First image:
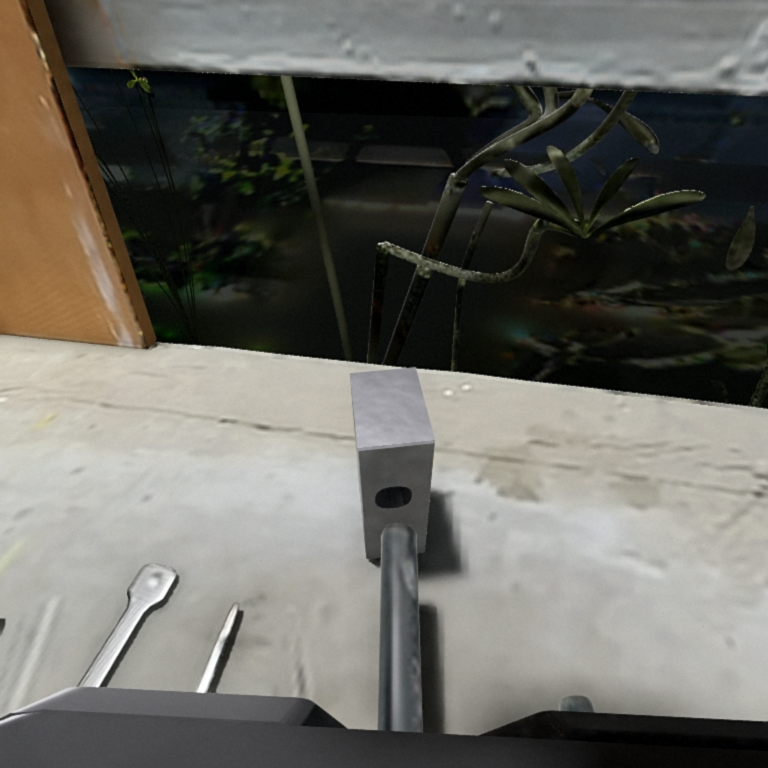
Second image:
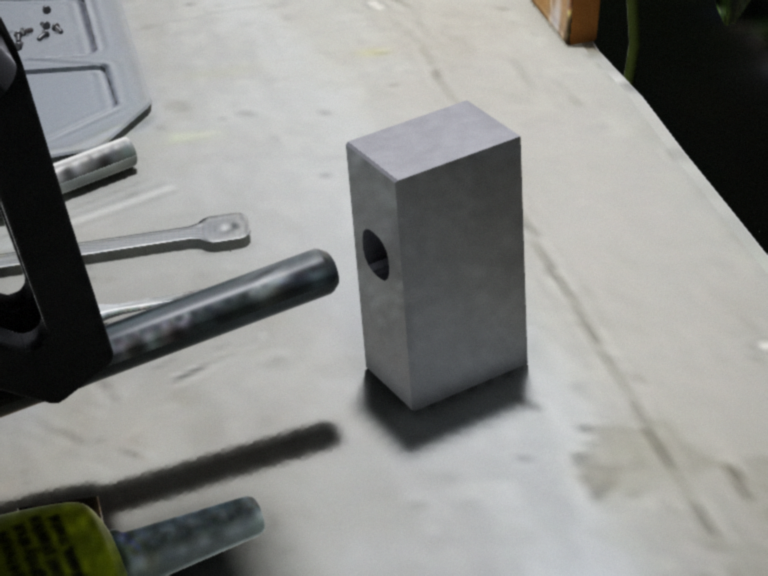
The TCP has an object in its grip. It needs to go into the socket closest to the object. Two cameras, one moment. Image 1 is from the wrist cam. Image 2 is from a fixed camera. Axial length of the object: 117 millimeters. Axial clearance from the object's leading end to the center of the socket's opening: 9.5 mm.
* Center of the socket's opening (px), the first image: (393, 497)
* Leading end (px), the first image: (398, 527)
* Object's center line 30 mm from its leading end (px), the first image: (399, 662)
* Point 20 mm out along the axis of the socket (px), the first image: (405, 568)
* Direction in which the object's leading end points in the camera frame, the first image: [0.02, -0.74, 0.67]
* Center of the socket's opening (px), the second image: (375, 254)
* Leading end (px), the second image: (333, 267)
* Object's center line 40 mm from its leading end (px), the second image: (139, 339)
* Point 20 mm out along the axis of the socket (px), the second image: (286, 288)
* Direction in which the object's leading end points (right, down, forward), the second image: [0.91, -0.34, 0.24]
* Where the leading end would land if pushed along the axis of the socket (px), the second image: (375, 251)
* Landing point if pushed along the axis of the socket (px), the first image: (393, 495)

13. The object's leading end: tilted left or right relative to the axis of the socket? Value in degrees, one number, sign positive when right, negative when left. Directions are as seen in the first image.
9

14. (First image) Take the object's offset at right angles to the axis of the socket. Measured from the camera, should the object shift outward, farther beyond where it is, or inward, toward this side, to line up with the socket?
Outward

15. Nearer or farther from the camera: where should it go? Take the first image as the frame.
farther

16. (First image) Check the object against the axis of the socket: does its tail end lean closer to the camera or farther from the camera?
Farther

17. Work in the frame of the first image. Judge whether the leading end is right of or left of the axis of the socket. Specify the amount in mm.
Right, 0.1 mm

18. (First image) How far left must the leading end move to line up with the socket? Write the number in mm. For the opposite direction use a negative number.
0.1

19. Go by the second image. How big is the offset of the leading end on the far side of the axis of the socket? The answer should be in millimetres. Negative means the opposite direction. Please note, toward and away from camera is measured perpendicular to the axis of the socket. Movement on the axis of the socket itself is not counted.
-0.5
